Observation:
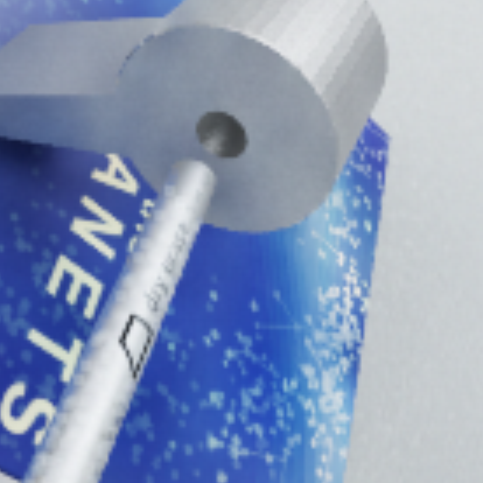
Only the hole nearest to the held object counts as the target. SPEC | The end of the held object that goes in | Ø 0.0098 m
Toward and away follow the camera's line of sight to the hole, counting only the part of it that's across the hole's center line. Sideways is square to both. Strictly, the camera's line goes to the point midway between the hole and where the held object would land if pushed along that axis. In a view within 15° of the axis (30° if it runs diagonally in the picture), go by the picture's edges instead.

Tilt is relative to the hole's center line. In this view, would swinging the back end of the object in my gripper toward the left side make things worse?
No
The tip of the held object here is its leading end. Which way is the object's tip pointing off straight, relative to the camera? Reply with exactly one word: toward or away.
away
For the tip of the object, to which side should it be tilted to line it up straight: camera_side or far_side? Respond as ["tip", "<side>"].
["tip", "camera_side"]
